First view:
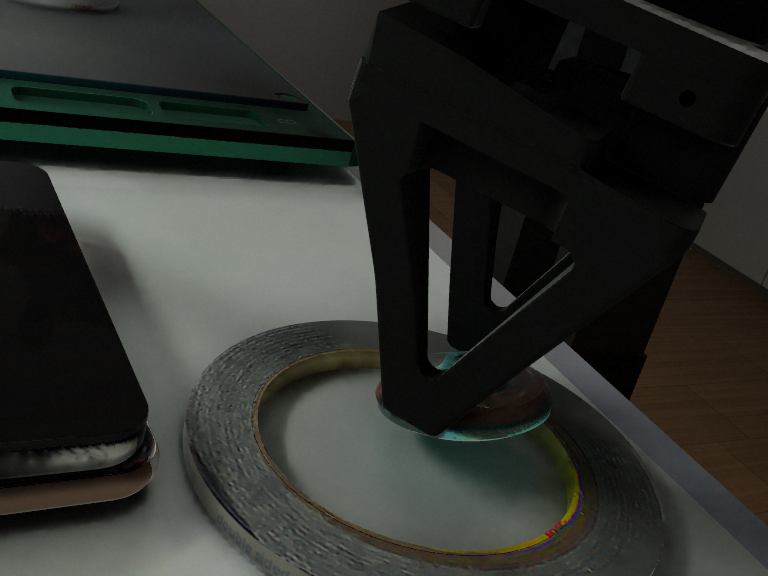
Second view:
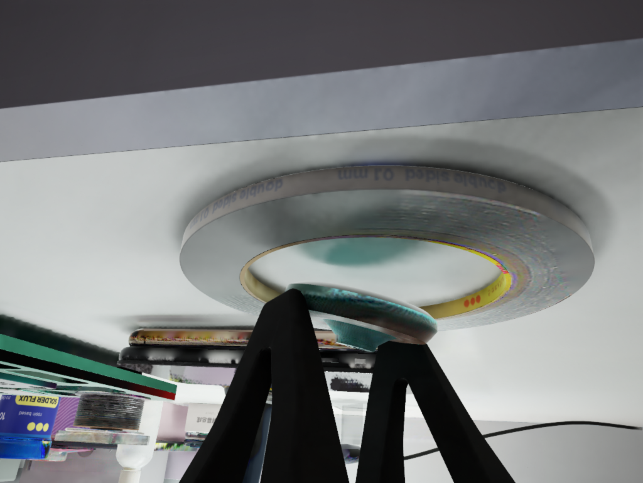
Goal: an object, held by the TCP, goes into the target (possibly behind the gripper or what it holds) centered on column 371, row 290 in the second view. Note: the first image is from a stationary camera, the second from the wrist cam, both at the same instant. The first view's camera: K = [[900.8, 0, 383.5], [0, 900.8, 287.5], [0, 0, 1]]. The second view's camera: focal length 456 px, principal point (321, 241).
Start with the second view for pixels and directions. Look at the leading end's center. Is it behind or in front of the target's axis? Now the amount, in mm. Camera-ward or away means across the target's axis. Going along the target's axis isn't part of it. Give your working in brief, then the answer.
The second view: leading end at (362, 298), target at (371, 290)
The first view: leading end at (463, 409), target at (417, 436)
Let g be the gap along the axis, d the offset away from the second view's camera, and s the offset to the right in the second view
s ≈ -2.6 mm
In the second view it looks 2.2 mm out along the axis: 0.95 g + 0.32 d = 2.2
In the first view it looks 8.9 mm across the axis (right is positive): -0.86 d + 0.5 s = 8.9
Solving: g = 6.3 mm, d = -11.9 mm
Final answer: in front, 11.9 mm
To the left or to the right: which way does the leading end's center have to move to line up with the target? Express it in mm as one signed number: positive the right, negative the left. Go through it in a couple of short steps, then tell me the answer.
Leading end at (362, 298), target at (371, 290)
Gap along the axis ≈ 6.3 mm
Pushed straight in, it lands at (362, 277)
Its miss has a component of 8.6 px to the left
Scale that way ≈ 3.33 px/mm
Offset = 8.6 / 3.33 = 2.6 mm
Final answer: 2.6
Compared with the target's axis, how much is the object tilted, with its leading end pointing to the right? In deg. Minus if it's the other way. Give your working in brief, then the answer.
Leading end at (362, 298)
10 mm back along its center line: (354, 333)
If it were straight, that would be at (361, 333)
The difference has a component of 7.8 px to the left
At about 3.62 px/mm, that's 7.8 / 3.62 = 2.2 mm
Its back end leans asin(2.2 / 10) = 13° that way, so its leading end points to the right
Final answer: 13
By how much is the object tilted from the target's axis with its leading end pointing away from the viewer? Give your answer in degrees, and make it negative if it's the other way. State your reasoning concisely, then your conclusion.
Leading end at (362, 298)
10 mm back along its center line: (354, 333)
If it were straight, that would be at (361, 333)
The difference has a component of 1.3 px away from the viewer
At about 0.85 px/mm, that's 1.3 / 0.85 = 1.5 mm
Its back end leans asin(1.5 / 10) = 9° that way, so its leading end points toward the viewer
Final answer: -9
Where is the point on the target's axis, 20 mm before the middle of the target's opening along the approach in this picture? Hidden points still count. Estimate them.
(370, 355)
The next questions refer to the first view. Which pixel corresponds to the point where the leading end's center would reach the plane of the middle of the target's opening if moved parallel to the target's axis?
(456, 429)
